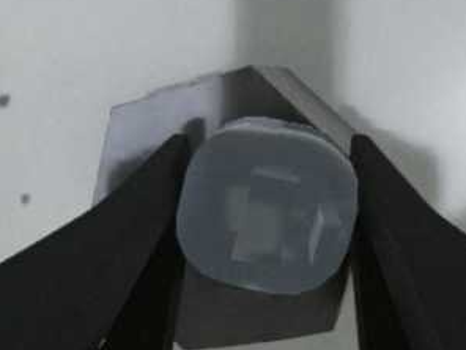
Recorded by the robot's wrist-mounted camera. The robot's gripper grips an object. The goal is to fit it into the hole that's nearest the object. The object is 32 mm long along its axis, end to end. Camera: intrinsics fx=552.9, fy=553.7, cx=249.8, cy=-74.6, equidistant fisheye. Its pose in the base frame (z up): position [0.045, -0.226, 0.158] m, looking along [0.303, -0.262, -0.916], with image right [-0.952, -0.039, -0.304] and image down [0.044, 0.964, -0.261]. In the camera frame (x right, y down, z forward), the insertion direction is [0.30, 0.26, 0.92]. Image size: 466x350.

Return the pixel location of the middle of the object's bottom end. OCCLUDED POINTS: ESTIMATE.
(271, 190)
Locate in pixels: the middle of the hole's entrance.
(214, 221)
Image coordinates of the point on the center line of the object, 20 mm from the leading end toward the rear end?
(266, 214)
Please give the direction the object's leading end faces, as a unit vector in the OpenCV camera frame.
[0.07, 0.25, 0.96]
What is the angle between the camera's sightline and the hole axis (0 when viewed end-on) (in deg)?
26
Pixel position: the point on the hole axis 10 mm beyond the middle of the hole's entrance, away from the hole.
(197, 231)
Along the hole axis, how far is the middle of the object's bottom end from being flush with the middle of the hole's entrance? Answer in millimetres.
8 mm
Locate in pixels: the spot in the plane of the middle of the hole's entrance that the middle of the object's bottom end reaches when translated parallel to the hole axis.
(281, 183)
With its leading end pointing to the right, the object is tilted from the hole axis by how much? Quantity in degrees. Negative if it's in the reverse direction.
-13
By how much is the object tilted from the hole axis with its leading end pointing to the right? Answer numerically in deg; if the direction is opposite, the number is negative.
-13
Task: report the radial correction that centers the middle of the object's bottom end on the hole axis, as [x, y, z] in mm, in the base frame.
[15.6, 10.9, 0.0]
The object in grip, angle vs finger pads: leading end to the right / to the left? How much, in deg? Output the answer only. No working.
1° right
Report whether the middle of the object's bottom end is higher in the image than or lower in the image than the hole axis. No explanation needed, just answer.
higher
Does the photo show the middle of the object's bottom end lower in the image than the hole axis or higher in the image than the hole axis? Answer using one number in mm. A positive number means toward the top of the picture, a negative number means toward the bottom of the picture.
10
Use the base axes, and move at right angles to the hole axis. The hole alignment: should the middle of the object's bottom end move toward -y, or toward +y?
+y
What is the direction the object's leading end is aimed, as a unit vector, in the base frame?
[0.23, -0.01, -0.97]
